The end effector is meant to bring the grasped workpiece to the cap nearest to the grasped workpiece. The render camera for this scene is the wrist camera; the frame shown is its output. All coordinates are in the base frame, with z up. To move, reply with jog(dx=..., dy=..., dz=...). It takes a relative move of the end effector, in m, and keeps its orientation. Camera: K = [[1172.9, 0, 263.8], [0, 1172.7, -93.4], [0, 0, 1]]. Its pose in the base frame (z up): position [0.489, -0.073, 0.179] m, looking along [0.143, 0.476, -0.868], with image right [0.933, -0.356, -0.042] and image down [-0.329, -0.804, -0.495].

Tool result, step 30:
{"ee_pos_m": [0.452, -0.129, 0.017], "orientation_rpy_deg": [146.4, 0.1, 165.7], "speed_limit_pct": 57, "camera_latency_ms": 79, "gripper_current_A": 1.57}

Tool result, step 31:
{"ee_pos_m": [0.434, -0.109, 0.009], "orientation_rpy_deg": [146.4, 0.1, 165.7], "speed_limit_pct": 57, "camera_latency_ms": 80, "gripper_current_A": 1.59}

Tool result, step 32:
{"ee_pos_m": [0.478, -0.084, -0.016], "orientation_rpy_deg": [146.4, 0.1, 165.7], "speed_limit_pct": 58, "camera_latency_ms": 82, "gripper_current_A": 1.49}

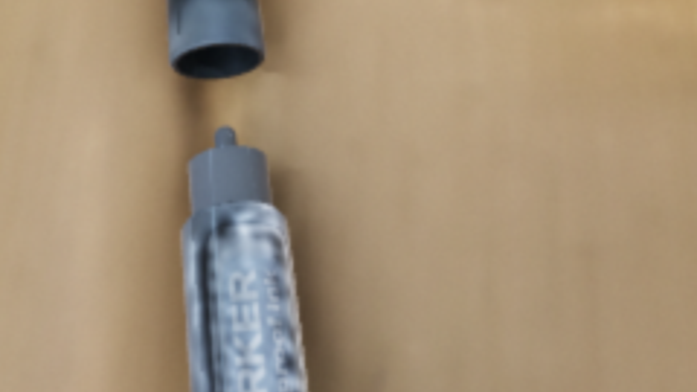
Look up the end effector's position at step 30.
[0.452, -0.129, 0.017]
